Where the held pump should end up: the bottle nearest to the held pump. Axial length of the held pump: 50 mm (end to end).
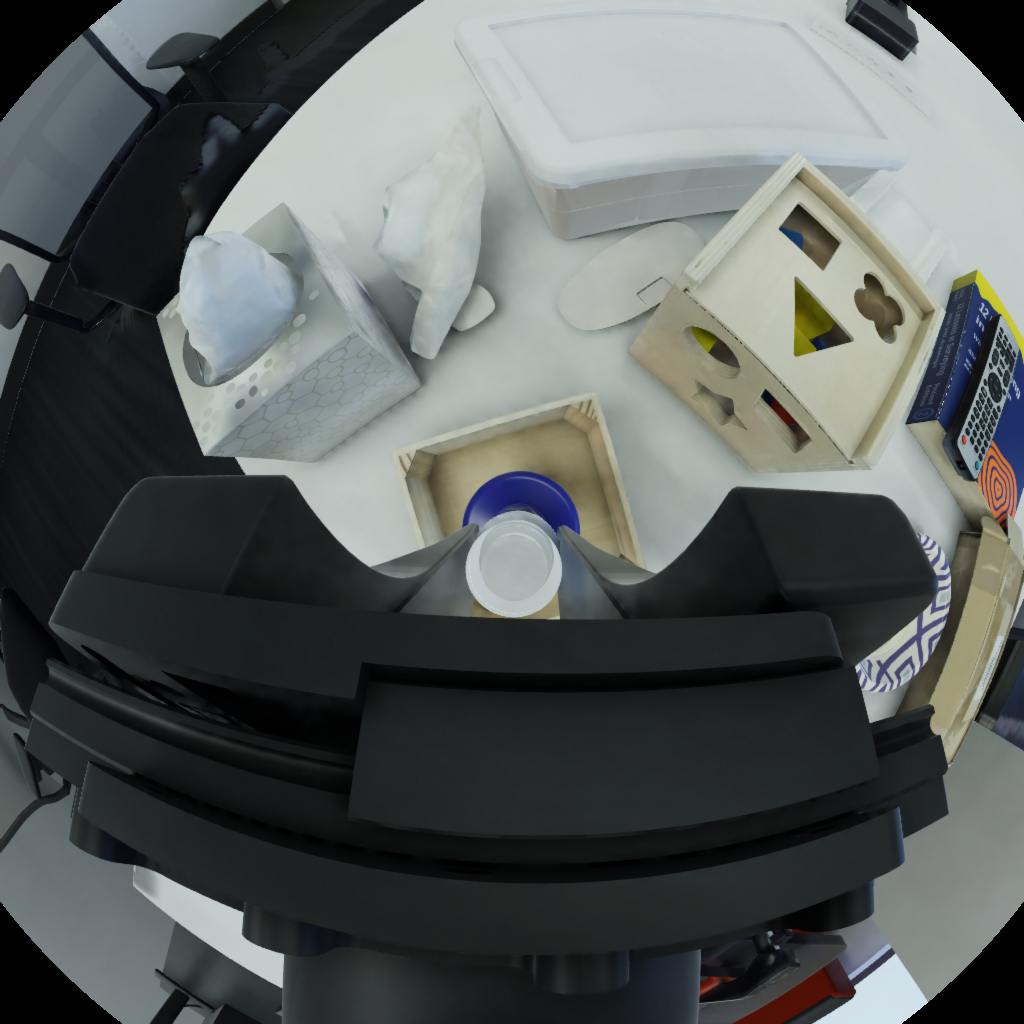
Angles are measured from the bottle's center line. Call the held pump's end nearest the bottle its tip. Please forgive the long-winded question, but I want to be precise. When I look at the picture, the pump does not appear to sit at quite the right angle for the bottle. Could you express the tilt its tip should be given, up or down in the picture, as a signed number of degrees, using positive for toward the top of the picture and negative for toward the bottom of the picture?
+4.2°

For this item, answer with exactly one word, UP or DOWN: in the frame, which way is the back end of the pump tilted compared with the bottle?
UP

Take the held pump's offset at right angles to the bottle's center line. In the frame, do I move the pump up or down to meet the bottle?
up

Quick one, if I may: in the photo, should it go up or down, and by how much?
Up, 2.9 mm
